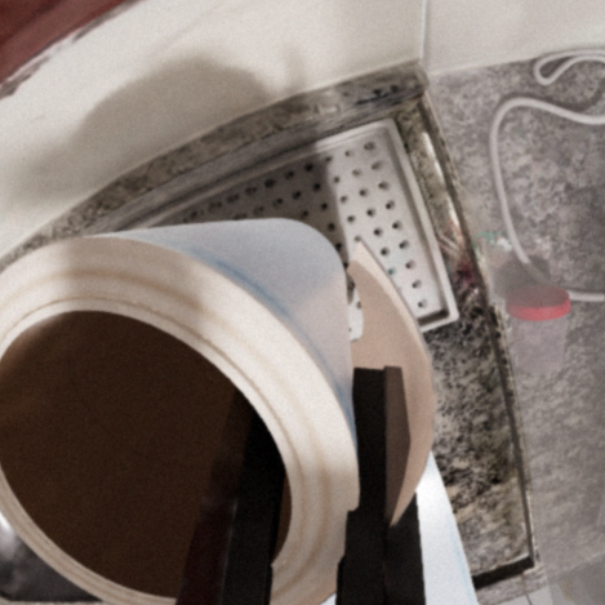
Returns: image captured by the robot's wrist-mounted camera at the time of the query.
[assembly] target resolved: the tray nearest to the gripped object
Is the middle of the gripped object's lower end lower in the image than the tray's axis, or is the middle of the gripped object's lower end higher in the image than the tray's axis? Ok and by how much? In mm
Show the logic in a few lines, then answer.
Leading end at (277, 288), tray at (219, 294)
Gap along the axis ≈ 19.2 mm
Pushed straight in, it lands at (281, 284)
Its miss has a component of 8.9 px up in the image
Scale that way ≈ 1.21 px/mm
Offset = 8.9 / 1.21 = 7.4 mm
Answer: 7.4 mm higher

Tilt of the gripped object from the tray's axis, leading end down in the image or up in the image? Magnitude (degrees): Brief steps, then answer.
Leading end at (277, 288)
50 mm back along its center line: (266, 301)
If it were straight, that would be at (267, 300)
The difference has a component of 0.5 px down in the image
At about 1.52 px/mm, that's 0.5 / 1.52 = 0.3 mm
Its tail end leans asin(0.3 / 50) = 0° that way
Answer: 0°

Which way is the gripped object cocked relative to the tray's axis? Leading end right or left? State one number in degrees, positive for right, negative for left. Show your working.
Leading end at (277, 288)
50 mm back along its center line: (266, 301)
If it were straight, that would be at (267, 300)
The difference has a component of 0.8 px left
At about 1.52 px/mm, that's 0.8 / 1.52 = 0.5 mm
Its tail end leans asin(0.5 / 50) = 1° that way, so its leading end points right
Answer: 1

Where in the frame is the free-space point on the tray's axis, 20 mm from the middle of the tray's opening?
(212, 299)

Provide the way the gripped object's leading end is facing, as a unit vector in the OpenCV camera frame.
[0.02, -0.30, 0.95]

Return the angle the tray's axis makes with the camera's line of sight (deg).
18
